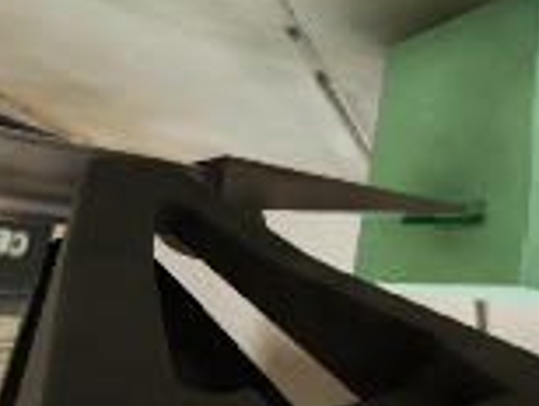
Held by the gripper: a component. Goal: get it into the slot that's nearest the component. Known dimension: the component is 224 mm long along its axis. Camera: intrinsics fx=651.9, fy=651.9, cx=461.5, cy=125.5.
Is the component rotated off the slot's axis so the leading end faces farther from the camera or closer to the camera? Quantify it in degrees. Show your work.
If it were straight, the component would be seen about 54° from end-on
It's seen about 48° from end-on
Its tail end leans 54 - 48 = 6° closer to the camera, so its leading end points farther from the camera
Answer: 6° farther
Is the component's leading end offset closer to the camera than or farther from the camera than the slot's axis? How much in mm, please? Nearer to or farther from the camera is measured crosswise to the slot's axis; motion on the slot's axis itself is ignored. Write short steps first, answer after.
Leading end at (421, 213), slot at (440, 216)
Gap along the axis ≈ 3.2 mm
Pushed straight in, it lands at (431, 215)
Its miss has a component of 9.3 px farther from the camera
Scale that way ≈ 2.4 px/mm
Offset = 9.3 / 2.4 = 3.9 mm
Answer: 3.9 mm farther
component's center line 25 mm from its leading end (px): (340, 201)
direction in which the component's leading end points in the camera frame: [0.69, 0.20, 0.70]
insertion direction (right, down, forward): [0.75, 0.28, 0.61]
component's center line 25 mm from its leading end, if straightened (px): (336, 191)
